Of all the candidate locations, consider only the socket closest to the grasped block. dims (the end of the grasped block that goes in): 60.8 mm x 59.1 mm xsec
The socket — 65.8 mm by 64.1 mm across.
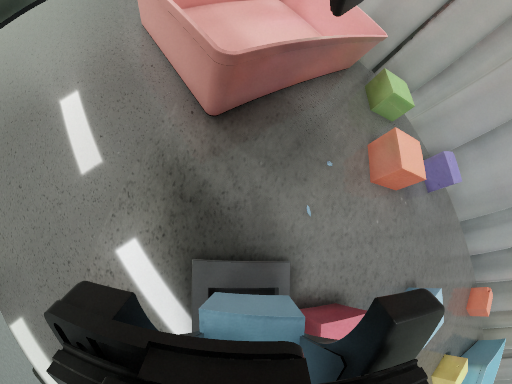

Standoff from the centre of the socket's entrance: 1.9 cm
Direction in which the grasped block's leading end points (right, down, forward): [-0.01, 0.27, 0.96]
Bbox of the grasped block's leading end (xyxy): [214, 291, 288, 357]
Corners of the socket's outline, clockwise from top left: (208, 287), (278, 286), (277, 347), (208, 353)
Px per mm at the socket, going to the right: 1.1
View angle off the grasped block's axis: 19.0 degrees
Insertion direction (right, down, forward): [-0.29, 0.26, 0.92]
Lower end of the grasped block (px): (250, 327)
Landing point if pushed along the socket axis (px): (244, 320)

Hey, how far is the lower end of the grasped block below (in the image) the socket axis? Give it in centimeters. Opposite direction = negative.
0.0

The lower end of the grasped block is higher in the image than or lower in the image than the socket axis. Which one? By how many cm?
0.0 cm

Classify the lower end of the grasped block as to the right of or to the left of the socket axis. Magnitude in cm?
0.0 cm
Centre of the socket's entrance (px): (244, 321)
